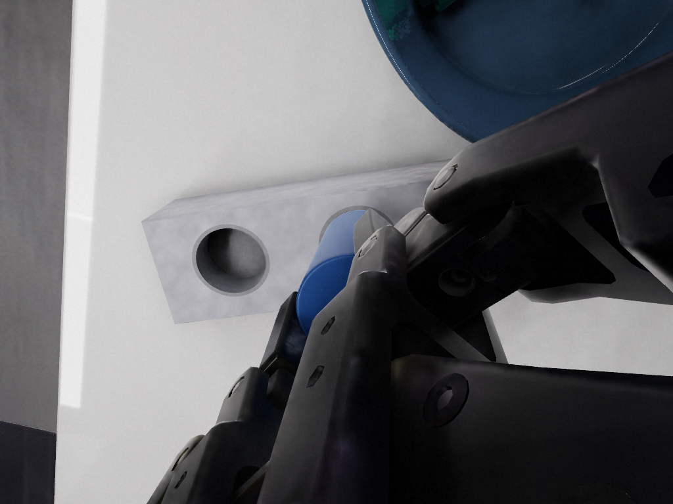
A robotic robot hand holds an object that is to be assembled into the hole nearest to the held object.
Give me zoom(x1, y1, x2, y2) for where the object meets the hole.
zoom(240, 140, 440, 340)
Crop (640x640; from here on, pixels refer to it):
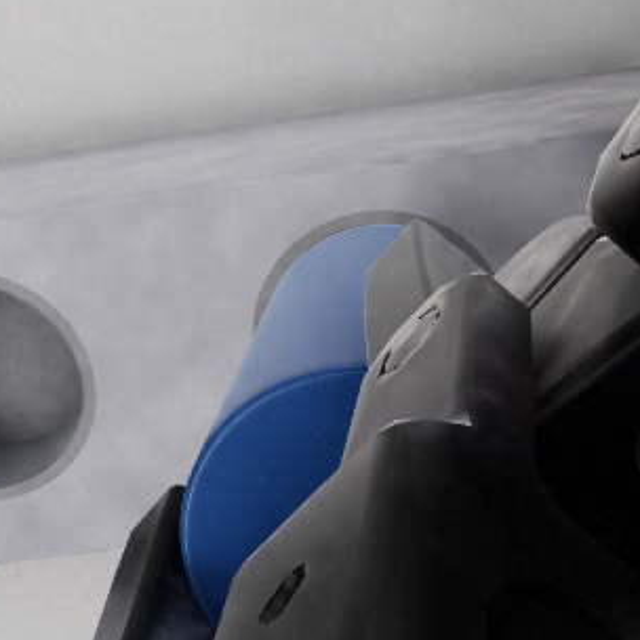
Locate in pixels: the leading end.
(383, 341)
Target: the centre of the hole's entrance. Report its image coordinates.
(380, 334)
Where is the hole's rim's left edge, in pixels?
(266, 343)
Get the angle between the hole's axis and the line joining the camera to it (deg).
20
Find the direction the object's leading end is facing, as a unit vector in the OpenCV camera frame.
[0.08, -0.28, 0.96]
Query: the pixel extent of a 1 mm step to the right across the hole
7.2
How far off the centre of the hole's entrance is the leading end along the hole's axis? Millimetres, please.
21.7 mm
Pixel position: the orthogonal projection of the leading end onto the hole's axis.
(385, 393)
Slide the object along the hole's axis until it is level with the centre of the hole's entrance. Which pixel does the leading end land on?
(379, 287)
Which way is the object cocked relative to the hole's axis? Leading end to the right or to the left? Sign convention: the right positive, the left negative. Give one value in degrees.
3
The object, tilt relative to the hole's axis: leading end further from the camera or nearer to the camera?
further
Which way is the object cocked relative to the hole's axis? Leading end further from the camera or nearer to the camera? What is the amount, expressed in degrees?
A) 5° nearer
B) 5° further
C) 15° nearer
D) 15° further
B
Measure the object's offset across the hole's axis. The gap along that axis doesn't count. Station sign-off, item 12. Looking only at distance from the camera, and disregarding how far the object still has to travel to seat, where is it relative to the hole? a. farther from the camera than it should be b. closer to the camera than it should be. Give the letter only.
b
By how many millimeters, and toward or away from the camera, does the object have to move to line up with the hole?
6.9 mm away from the camera.
